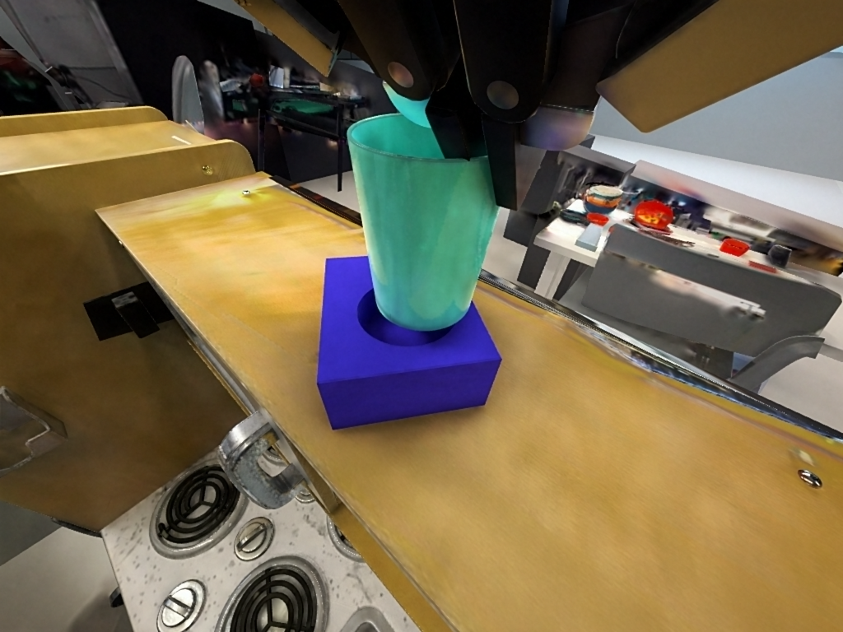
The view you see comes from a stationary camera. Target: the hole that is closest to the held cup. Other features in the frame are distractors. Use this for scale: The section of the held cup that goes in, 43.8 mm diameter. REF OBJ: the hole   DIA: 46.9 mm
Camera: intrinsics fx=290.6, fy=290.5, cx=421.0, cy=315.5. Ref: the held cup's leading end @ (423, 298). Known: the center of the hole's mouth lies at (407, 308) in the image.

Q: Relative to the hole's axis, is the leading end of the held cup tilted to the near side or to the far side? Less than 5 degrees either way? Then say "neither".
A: neither

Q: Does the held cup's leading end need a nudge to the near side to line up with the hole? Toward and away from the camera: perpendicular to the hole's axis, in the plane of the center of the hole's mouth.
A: No

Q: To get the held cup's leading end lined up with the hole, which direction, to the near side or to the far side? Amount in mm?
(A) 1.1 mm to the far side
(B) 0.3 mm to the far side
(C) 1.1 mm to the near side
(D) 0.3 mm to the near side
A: A
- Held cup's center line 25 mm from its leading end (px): (425, 249)
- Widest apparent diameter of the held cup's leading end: 94 px
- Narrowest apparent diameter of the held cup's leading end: 62 px
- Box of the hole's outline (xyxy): [356, 279, 457, 346]
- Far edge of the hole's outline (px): (409, 279)
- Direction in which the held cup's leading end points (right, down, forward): [-0.03, 0.71, 0.71]
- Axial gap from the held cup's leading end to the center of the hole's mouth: 8.0 mm
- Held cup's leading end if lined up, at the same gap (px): (407, 295)
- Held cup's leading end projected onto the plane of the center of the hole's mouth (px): (422, 311)
